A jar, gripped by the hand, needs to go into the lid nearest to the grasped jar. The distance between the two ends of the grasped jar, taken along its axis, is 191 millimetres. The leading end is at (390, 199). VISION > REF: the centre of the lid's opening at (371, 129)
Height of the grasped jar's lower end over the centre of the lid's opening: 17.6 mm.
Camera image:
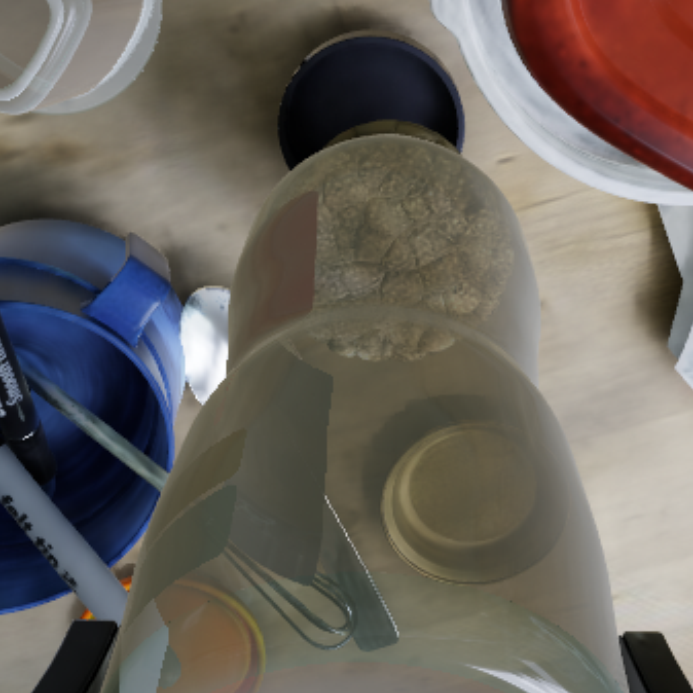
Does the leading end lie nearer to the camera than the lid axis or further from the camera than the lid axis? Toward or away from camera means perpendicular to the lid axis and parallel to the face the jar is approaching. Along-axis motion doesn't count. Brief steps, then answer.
Leading end at (390, 199), lid at (371, 129)
Gap along the axis ≈ 17.6 mm
Pushed straight in, it lands at (390, 182)
Its miss has a component of 52.2 px further from the camera
Scale that way ≈ 2.78 px/mm
Offset = 52.2 / 2.78 = 18.8 mm
Answer: Further
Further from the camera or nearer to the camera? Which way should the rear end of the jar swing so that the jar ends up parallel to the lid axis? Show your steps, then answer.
If it were straight, the jar would be seen about 19° from end-on
It's seen about 27° from end-on
Its rear end leans 27 - 19 = 8° further from the camera, so its leading end points nearer to the camera
Answer: Nearer
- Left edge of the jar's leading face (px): (303, 193)
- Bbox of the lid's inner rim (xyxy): [285, 43, 457, 210]
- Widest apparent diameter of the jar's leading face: 172 px
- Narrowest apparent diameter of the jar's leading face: 152 px
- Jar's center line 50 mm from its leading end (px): (387, 281)
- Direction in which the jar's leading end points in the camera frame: [0.00, -0.39, 0.92]
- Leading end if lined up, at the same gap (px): (370, 142)
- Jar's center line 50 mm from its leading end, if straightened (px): (388, 257)
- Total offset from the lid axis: 20.3 mm
